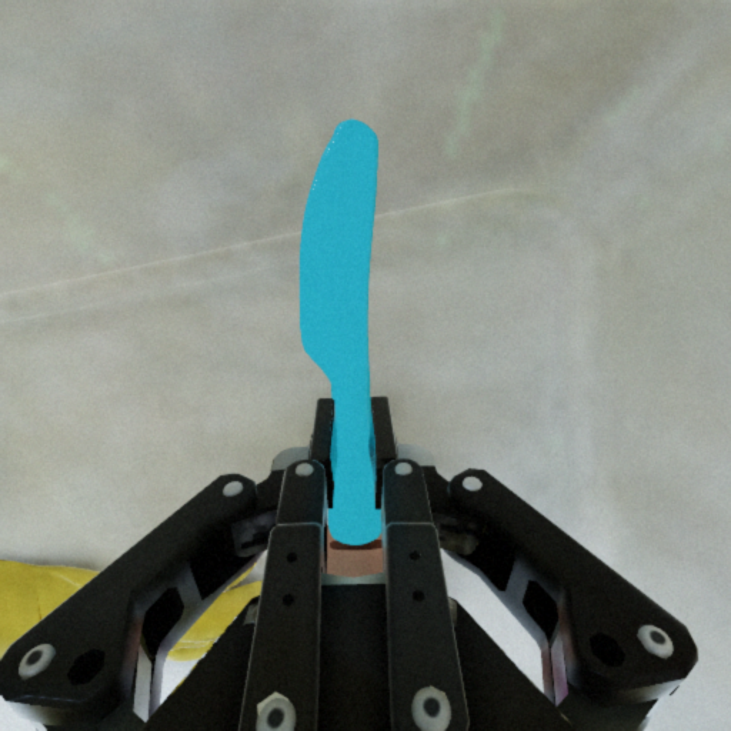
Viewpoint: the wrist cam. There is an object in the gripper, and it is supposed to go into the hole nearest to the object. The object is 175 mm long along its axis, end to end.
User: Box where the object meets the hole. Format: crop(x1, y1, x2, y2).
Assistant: crop(230, 340, 500, 610)
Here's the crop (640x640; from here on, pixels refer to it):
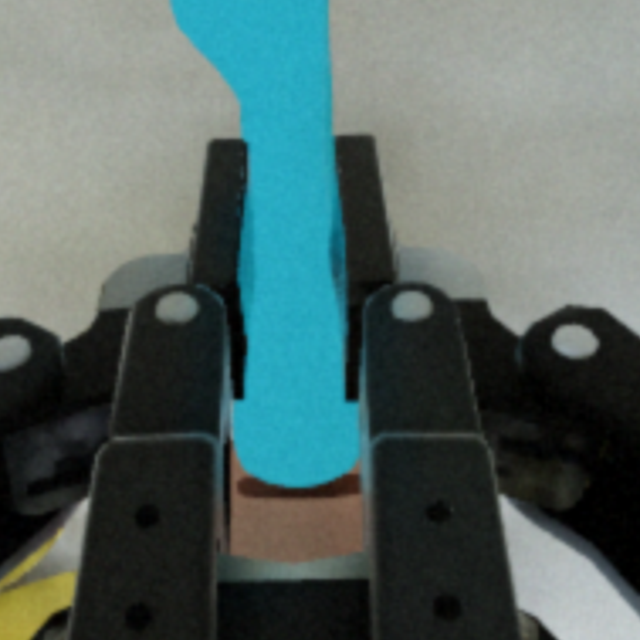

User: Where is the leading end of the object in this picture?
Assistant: (299, 478)

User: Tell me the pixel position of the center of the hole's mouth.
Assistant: (302, 486)

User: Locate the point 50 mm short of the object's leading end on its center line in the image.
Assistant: (292, 298)

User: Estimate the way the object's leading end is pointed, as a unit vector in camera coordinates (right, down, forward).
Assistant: [0.01, 0.87, 0.50]

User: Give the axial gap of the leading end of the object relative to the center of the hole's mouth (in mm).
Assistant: 4.7 mm

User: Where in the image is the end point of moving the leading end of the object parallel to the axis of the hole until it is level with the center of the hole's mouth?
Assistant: (300, 497)

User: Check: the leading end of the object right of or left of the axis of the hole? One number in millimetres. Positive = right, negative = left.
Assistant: -0.5

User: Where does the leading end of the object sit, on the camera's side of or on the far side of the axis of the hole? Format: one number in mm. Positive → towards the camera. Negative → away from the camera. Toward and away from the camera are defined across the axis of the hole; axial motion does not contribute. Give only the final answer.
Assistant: 3.1

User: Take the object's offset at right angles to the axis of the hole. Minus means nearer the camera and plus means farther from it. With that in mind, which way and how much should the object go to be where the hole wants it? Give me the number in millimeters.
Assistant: +3.1 mm

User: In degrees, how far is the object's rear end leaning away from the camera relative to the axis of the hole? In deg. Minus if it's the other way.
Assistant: -14

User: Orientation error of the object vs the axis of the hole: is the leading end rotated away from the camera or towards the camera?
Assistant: Away
